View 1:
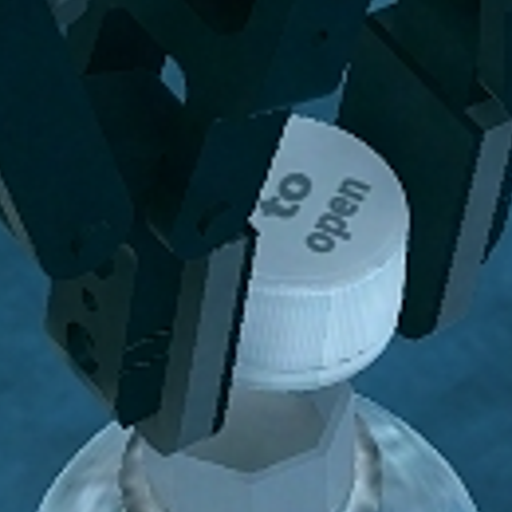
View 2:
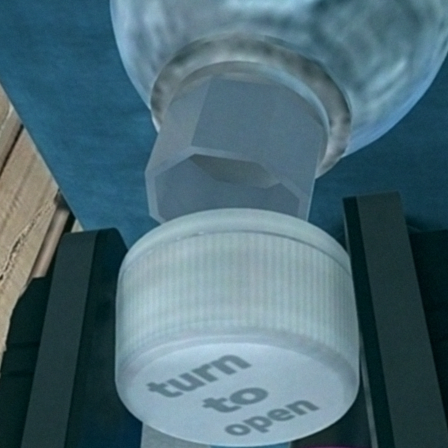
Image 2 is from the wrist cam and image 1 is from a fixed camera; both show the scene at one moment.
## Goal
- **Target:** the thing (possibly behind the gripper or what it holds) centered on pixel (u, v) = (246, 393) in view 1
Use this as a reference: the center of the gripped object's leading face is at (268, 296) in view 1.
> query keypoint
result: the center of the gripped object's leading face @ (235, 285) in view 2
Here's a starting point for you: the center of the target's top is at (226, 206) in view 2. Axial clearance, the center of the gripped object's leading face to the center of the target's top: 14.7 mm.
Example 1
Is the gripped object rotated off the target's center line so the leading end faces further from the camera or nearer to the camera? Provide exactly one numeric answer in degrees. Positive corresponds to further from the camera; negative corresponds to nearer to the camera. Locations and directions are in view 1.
-7.9
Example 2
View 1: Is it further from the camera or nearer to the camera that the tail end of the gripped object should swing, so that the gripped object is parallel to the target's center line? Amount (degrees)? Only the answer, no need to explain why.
7.9° nearer
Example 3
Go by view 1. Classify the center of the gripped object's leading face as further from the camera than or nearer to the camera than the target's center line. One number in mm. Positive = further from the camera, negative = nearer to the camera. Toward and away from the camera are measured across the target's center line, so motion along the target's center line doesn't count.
4
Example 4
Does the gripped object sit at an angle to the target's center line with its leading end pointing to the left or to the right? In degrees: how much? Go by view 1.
8.8° left
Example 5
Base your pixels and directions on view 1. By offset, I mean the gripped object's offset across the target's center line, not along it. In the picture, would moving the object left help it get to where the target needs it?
Yes
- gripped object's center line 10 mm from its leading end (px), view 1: (278, 237)
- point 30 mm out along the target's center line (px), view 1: (239, 245)
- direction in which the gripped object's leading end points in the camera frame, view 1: [-0.17, 0.68, 0.71]
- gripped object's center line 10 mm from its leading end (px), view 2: (235, 350)
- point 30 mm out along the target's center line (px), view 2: (177, 389)
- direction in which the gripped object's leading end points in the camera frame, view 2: [0.06, -0.80, 0.60]
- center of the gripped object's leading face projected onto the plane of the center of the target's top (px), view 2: (255, 201)
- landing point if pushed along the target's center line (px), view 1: (271, 367)
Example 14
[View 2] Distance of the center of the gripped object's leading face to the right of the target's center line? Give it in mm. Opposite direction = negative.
4
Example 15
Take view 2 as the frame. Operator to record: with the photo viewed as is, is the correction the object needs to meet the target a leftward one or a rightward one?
Leftward
